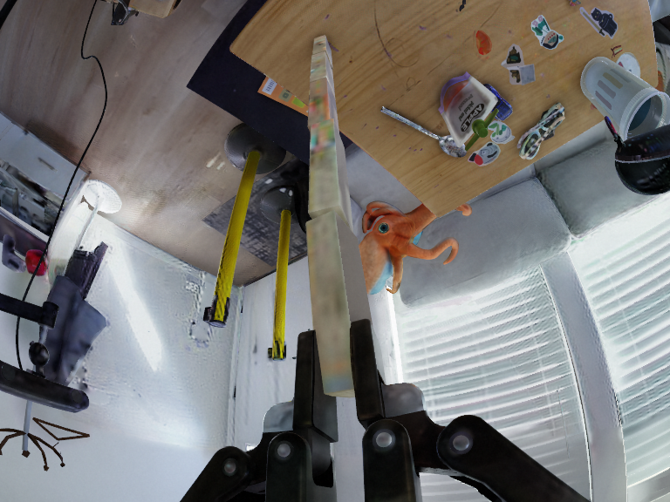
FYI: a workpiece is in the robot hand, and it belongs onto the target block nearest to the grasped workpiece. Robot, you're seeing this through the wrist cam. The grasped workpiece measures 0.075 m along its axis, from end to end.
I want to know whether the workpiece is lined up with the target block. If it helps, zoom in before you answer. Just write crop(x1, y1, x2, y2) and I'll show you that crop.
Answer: crop(140, 90, 450, 400)
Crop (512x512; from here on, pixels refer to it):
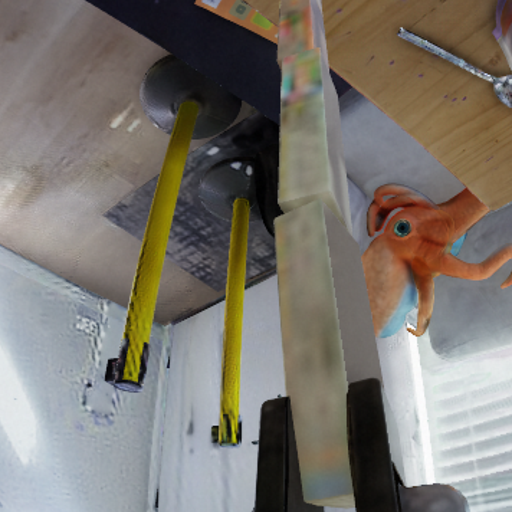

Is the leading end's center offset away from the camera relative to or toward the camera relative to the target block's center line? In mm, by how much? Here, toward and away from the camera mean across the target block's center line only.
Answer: away, 2 mm

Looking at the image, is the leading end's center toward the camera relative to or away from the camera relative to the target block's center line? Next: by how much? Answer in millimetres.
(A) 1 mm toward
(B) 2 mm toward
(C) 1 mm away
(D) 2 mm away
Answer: D

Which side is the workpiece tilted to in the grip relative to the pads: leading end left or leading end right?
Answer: right

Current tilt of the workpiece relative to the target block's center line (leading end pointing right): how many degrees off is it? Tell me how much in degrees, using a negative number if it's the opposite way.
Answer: -3

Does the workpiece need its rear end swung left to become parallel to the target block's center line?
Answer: yes

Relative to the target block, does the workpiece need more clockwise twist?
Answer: Yes.

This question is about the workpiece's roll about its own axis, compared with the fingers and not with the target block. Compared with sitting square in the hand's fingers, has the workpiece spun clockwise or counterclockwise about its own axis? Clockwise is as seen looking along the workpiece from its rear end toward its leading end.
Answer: counterclockwise

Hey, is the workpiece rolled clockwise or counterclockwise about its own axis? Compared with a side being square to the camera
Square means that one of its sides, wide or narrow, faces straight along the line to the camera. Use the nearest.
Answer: counterclockwise

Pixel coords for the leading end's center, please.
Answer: (318, 231)

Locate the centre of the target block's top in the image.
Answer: (317, 224)

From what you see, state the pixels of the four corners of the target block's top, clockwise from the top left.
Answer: (276, 203), (330, 189), (354, 243), (306, 254)

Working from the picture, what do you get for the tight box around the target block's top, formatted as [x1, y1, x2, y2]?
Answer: [276, 189, 354, 254]

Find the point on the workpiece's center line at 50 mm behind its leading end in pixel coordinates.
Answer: (337, 397)

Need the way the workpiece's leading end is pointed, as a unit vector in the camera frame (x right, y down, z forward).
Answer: [-0.10, -0.82, 0.57]

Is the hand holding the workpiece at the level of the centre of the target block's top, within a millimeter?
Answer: yes

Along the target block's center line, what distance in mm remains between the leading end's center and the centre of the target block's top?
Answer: 1 mm

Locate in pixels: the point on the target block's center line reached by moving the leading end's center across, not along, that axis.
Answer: (317, 226)

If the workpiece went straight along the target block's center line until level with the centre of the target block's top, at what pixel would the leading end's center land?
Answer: (317, 229)
